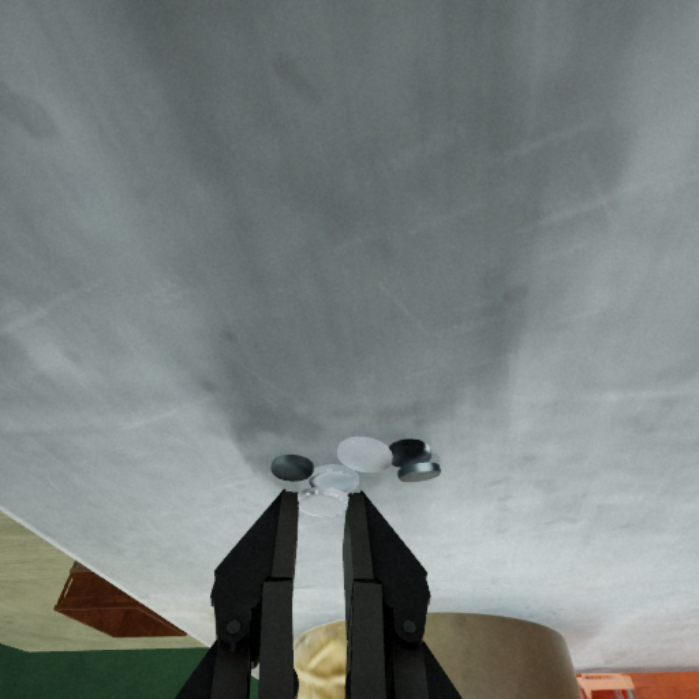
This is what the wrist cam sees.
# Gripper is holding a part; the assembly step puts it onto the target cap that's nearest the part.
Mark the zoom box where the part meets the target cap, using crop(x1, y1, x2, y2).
crop(260, 410, 400, 550)
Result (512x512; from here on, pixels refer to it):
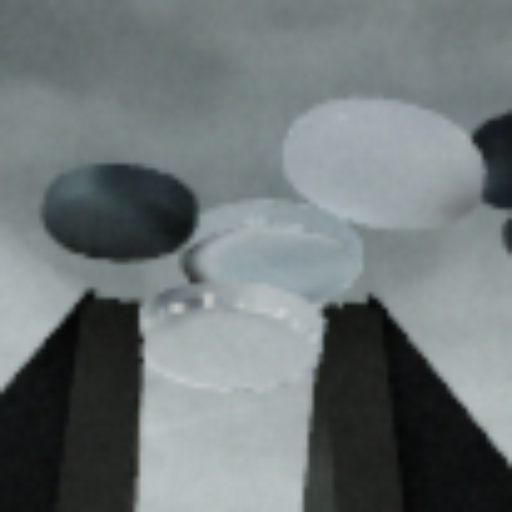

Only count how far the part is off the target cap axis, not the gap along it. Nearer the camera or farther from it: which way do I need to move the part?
Farther from it.

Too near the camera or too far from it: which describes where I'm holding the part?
Too near the camera.

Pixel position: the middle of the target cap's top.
(270, 270)

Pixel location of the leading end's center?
(231, 326)

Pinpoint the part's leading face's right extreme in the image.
(327, 331)

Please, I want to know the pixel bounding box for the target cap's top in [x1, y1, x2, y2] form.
[177, 224, 361, 313]

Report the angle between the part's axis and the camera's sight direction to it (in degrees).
64.3

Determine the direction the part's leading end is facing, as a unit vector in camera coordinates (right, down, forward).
[0.03, -0.71, 0.70]

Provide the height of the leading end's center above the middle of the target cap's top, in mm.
7.3

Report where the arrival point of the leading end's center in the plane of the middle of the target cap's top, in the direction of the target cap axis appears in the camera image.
(235, 259)
